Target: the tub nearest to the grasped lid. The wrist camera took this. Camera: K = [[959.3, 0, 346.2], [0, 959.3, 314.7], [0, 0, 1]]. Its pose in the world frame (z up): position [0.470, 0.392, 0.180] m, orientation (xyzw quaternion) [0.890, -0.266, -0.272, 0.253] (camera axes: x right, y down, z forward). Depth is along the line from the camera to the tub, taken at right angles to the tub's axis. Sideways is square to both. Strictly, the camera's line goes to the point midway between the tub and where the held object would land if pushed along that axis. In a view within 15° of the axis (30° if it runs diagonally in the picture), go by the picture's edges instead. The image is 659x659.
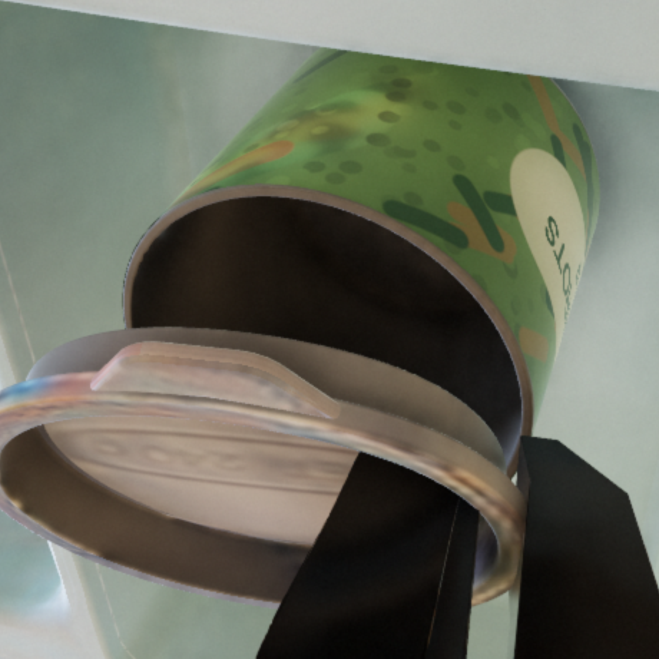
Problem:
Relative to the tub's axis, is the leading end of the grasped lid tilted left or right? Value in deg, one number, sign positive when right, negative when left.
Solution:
-17

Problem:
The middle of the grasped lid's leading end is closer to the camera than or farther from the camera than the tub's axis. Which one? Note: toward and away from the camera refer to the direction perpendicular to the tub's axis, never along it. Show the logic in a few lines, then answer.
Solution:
Leading end at (264, 449), tub at (315, 377)
Gap along the axis ≈ 22.3 mm
Pushed straight in, it lands at (331, 334)
Its miss has a component of 45.2 px closer to the camera
Scale that way ≈ 4.97 px/mm
Offset = 45.2 / 4.97 = 9.1 mm
Final answer: Closer

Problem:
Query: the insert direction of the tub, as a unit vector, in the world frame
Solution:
[0.00, 0.00, -1.00]

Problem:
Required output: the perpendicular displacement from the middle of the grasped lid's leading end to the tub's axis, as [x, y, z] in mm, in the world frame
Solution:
[-7.6, -5.0, 0.0]

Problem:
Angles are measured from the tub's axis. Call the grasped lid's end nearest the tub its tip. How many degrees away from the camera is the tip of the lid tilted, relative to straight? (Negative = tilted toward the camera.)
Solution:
-12°

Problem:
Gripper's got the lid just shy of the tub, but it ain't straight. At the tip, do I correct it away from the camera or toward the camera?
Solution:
Away

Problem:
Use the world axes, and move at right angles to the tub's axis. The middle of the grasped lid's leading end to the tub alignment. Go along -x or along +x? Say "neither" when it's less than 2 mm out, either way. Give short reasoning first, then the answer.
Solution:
Move right ≈ 1.1 mm, along [0.45, -0.90, 0.00]
Move farther from the camera ≈ 9.1 mm, along [-0.90, -0.45, 0.00]
x: 1.1 × 0.45 + 9.1 × -0.9 = -7.7 mm
Final answer: -x
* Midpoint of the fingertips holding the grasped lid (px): (499, 499)
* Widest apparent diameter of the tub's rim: 418 px
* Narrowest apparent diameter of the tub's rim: 284 px
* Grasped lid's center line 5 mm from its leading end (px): (255, 488)
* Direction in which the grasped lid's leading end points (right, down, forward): [0.15, -0.83, 0.54]
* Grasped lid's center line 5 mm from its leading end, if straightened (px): (246, 479)
